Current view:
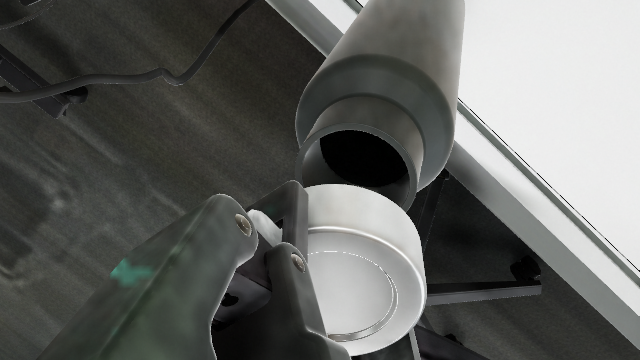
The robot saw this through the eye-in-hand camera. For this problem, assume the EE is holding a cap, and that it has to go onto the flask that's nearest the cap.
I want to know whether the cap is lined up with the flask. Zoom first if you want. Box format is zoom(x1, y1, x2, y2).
zoom(170, 50, 480, 360)
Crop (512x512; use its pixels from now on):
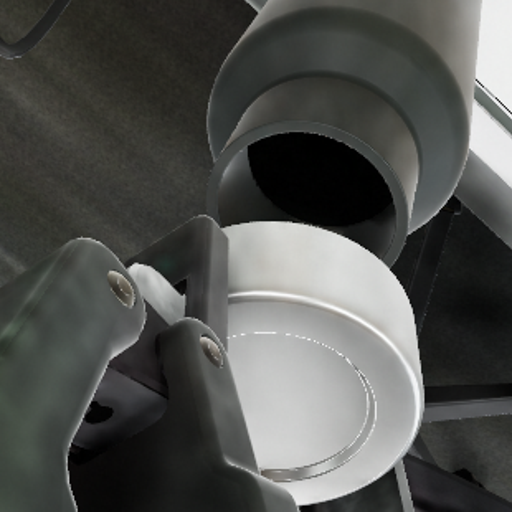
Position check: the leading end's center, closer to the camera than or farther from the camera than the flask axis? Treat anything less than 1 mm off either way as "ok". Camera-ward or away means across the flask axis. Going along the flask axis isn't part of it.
Farther
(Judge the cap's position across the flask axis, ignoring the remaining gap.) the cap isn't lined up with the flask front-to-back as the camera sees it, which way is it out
back, away from the camera
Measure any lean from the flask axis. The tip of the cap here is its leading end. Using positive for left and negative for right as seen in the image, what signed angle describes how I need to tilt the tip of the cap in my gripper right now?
-10.5°
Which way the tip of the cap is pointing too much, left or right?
It points too much to the left.
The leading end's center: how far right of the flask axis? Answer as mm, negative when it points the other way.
2.8
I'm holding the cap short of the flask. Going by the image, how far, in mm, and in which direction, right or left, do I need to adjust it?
2.8 mm, left
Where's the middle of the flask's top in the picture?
(304, 214)
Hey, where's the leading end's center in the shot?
(275, 333)
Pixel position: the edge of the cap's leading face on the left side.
(140, 300)
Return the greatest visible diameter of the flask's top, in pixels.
206
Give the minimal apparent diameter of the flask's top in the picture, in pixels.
172
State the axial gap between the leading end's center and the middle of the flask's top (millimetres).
36.0
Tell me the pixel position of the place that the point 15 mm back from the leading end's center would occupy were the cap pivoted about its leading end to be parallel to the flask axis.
(257, 381)
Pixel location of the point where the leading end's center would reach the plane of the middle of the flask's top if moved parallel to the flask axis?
(308, 239)
